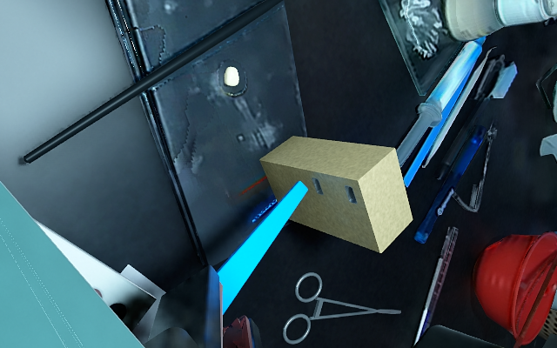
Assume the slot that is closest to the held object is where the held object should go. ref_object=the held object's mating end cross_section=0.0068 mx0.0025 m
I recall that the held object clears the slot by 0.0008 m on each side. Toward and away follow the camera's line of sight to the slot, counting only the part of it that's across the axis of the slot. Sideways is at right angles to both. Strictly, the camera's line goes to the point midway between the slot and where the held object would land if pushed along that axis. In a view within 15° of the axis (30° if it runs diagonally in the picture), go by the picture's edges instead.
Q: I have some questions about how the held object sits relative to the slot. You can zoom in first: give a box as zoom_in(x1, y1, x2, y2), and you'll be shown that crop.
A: zoom_in(250, 160, 350, 260)
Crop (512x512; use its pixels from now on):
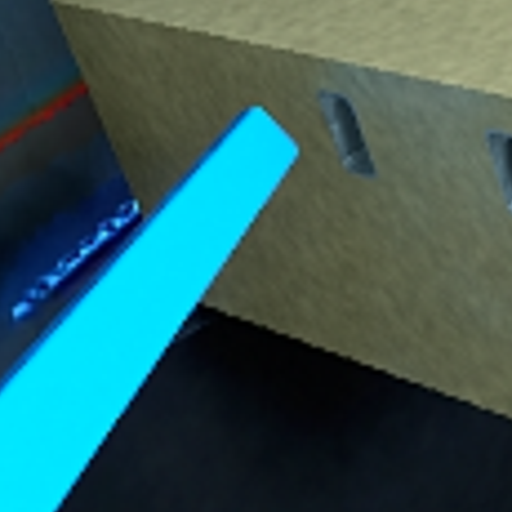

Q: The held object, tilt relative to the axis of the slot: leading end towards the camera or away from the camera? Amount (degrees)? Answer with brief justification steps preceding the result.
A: If it were straight, the held object would be seen about 60° from end-on
It's seen about 44° from end-on
Its tail end leans 60 - 44 = 16° towards the camera, so its leading end points away from the camera
So: 16° away

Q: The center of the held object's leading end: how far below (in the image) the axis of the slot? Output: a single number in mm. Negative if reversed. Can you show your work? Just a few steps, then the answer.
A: Leading end at (273, 128), slot at (347, 135)
Gap along the axis ≈ 6.4 mm
Pushed straight in, it lands at (322, 88)
Its miss has a component of 51.7 px up in the image
Scale that way ≈ 11.27 px/mm
Offset = 51.7 / 11.27 = 4.6 mm
So: -4.6

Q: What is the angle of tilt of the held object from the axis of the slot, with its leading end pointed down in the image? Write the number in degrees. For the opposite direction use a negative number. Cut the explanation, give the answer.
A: -9

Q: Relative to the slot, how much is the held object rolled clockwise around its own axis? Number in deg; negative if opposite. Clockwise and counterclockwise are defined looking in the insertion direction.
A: -17
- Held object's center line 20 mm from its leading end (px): (166, 265)
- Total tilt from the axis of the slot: 19°
